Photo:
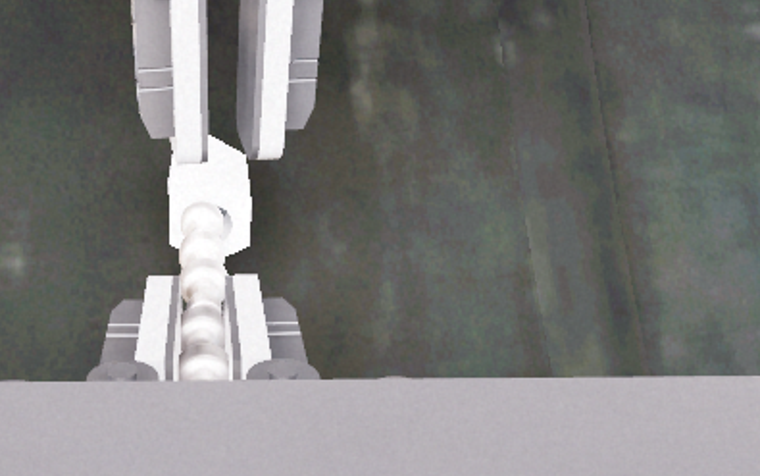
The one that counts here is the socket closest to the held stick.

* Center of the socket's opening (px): [209, 224]
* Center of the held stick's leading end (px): [201, 219]
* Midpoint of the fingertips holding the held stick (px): [203, 332]
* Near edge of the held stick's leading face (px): [201, 200]
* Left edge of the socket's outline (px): [187, 225]
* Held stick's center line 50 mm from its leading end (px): [202, 327]
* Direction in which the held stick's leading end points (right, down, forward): [0.02, -0.52, 0.85]
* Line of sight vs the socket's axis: 27°
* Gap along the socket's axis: 2.2 mm
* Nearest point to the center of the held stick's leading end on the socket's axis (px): [210, 228]
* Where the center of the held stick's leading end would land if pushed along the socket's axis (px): [201, 215]

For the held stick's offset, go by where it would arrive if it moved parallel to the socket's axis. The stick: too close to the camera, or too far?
Too close
